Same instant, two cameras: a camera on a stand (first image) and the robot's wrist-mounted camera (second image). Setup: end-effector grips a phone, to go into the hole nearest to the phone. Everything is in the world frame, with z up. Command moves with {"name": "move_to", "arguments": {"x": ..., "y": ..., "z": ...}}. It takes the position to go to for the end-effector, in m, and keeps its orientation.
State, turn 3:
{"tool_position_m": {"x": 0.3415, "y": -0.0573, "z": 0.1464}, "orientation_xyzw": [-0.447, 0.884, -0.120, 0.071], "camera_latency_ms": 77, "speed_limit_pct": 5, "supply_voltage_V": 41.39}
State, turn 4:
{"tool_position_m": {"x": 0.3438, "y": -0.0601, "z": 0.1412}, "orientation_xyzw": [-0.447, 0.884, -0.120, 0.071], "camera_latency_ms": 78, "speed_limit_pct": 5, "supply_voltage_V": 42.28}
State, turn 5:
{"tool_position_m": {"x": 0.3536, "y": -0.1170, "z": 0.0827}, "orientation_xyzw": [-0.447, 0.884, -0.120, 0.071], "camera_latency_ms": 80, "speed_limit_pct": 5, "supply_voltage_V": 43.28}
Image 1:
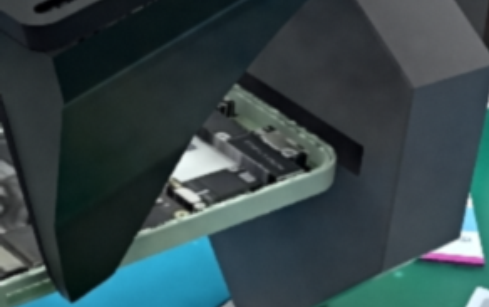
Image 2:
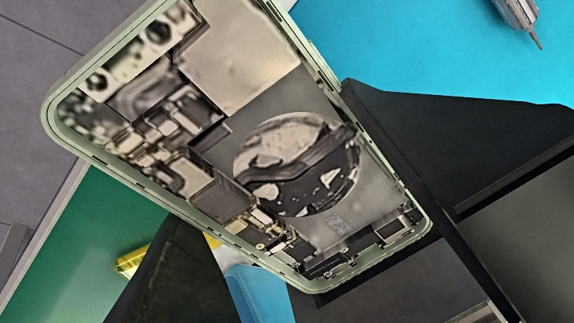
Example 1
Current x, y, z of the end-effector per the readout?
{"x": 0.3536, "y": -0.1170, "z": 0.0827}

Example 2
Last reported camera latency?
80 ms
